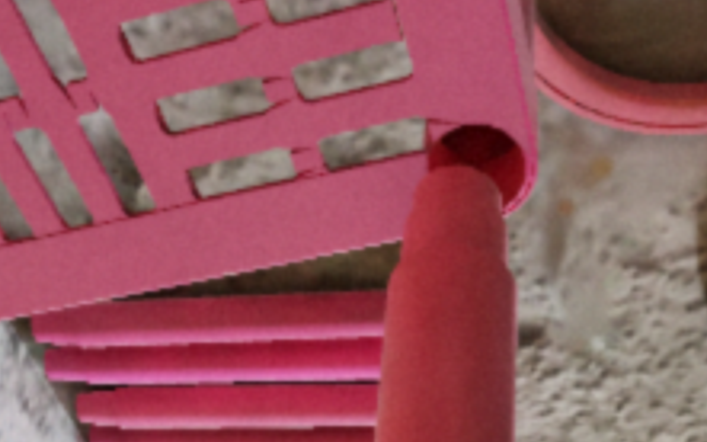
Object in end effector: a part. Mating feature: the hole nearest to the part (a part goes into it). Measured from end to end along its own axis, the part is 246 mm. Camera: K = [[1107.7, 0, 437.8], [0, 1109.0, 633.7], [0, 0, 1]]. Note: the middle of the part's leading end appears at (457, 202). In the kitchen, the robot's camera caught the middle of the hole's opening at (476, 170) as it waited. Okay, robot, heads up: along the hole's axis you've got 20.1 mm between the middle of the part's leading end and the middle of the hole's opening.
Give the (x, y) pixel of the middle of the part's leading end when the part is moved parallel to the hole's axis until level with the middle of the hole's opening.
(461, 148)
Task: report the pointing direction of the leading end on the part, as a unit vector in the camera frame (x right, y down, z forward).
[0.04, -0.88, 0.47]
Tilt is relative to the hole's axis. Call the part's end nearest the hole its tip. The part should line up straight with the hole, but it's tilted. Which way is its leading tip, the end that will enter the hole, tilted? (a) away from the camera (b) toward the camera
b
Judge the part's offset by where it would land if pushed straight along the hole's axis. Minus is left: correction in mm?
3.6 mm
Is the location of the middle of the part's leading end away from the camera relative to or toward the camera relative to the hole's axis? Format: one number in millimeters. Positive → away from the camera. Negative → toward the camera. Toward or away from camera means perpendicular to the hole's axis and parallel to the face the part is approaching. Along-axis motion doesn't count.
-4.9
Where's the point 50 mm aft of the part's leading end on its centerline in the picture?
(447, 398)
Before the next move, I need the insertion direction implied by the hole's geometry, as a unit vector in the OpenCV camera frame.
[0.05, -0.80, 0.59]
